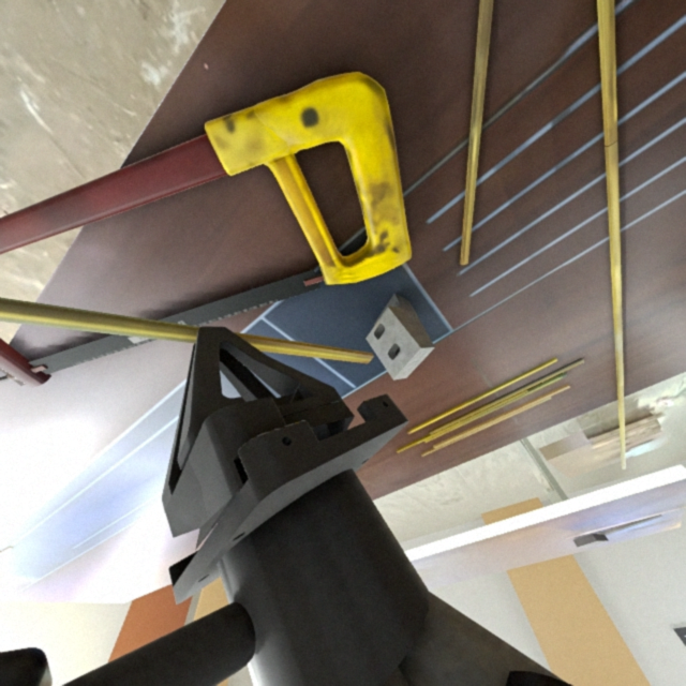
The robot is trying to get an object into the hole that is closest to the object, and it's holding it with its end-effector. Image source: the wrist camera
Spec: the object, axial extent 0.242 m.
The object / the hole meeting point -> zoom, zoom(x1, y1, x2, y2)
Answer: zoom(300, 310, 410, 420)
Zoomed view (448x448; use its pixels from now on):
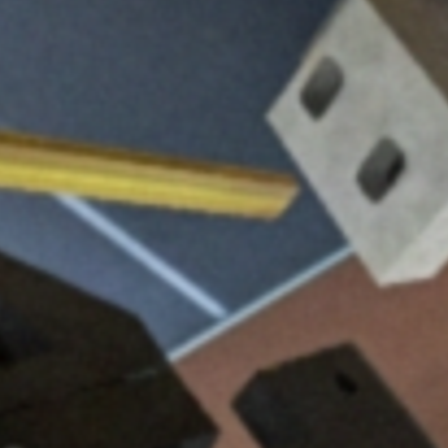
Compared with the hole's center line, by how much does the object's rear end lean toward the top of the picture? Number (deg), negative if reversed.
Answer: +9
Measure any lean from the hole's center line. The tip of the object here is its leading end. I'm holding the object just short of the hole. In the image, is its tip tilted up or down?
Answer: Down
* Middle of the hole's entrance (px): x=380, y=170
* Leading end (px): x=282, y=197
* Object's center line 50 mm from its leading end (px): x=79, y=170
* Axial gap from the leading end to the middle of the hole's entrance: 33.2 mm
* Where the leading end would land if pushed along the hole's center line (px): x=389, y=188
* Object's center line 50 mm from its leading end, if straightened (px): x=78, y=212
